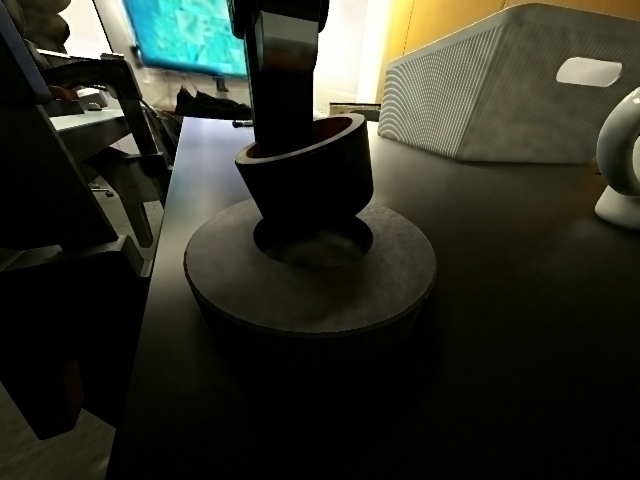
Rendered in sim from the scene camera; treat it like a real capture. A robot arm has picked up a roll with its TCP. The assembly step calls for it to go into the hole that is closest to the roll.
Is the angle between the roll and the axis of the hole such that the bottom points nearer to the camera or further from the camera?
Further
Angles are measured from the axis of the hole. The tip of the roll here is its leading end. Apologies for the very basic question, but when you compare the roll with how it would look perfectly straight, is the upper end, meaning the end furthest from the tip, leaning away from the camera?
No
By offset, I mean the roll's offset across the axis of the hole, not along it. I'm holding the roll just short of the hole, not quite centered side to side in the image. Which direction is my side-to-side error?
Rightward.
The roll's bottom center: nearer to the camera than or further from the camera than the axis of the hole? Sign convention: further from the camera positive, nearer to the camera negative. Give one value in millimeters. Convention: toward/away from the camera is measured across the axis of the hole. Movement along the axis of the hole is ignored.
9.9
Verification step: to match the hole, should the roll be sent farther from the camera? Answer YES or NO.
NO
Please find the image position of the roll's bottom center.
[316, 198]
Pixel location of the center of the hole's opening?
[314, 229]
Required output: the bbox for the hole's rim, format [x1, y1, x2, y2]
[253, 205, 372, 267]
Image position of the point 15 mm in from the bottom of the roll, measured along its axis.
[306, 164]
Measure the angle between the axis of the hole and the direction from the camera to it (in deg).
60
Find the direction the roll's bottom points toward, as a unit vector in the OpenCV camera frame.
[0.26, 0.74, 0.62]
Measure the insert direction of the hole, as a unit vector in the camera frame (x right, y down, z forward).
[-0.05, 0.83, 0.55]
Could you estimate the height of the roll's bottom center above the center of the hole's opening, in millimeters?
9.3
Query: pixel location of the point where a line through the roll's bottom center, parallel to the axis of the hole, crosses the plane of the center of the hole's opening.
[316, 218]
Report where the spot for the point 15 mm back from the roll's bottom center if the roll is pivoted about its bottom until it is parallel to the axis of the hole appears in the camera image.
[318, 162]
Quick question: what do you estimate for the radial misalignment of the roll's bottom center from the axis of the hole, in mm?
9.9
